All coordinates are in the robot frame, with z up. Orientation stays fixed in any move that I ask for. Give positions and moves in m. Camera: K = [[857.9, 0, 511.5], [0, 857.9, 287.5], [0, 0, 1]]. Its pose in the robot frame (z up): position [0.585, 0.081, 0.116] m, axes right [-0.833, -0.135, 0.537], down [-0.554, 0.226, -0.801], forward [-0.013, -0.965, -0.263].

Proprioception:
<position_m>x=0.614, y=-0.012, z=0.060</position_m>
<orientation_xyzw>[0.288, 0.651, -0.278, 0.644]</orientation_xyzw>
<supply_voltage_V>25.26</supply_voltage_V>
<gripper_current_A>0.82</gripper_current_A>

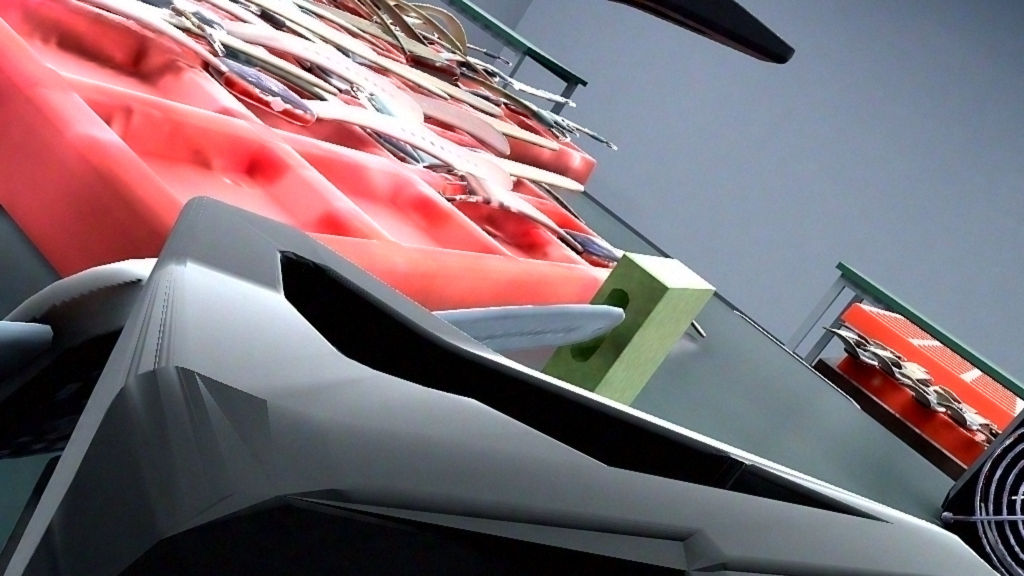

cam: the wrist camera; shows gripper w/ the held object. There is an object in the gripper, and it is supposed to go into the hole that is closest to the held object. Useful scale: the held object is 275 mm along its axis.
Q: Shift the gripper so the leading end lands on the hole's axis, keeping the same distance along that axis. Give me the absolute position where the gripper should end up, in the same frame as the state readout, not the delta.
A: x=0.616, y=-0.013, z=0.058
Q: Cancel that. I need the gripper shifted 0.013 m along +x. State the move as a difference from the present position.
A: x=0.013, y=0.000, z=0.000
